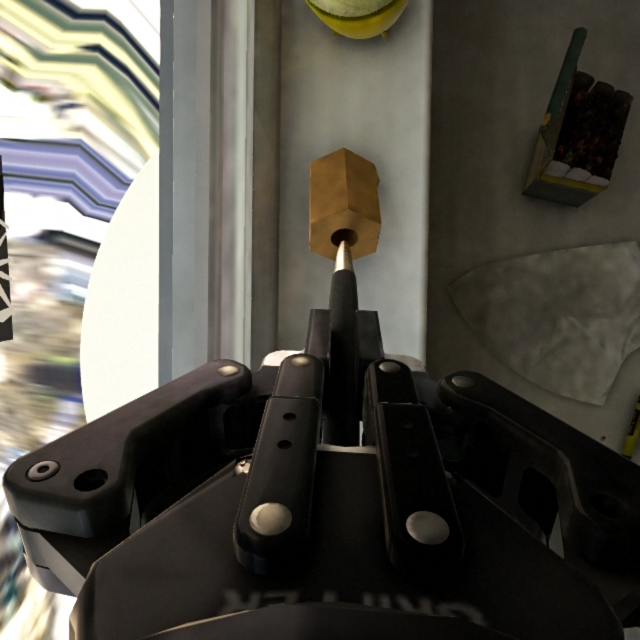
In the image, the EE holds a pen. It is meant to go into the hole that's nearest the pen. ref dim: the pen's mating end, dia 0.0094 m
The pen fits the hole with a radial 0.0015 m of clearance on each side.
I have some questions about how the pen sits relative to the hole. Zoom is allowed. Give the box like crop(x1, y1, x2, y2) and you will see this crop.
crop(310, 200, 420, 310)
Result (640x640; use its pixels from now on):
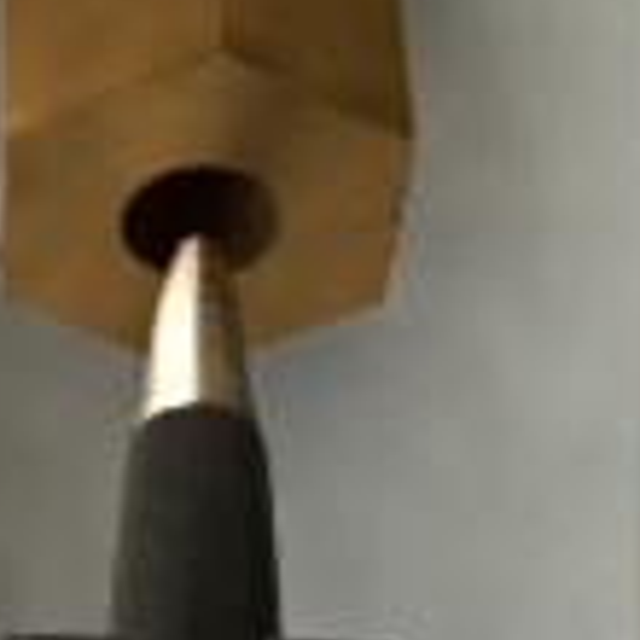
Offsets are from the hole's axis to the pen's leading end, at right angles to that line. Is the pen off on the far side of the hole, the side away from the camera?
No
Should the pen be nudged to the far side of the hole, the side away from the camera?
Yes
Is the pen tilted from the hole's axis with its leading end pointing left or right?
Right
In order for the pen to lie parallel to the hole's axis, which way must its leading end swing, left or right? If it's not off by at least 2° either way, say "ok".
Left
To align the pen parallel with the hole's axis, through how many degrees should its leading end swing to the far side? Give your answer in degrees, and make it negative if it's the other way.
-10
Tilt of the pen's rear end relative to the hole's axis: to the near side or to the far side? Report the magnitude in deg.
10° to the near side
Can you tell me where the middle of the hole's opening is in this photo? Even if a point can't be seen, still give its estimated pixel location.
[201, 223]
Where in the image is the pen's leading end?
[199, 253]
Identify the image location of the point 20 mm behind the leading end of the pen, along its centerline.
[196, 424]
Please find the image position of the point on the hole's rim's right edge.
[281, 217]
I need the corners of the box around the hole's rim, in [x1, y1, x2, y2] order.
[120, 165, 281, 278]
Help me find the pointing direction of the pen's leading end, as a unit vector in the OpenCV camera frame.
[0.04, -0.71, 0.70]
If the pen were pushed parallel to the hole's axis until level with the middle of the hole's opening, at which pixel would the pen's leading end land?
[196, 207]
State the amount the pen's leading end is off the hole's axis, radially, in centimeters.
0.18
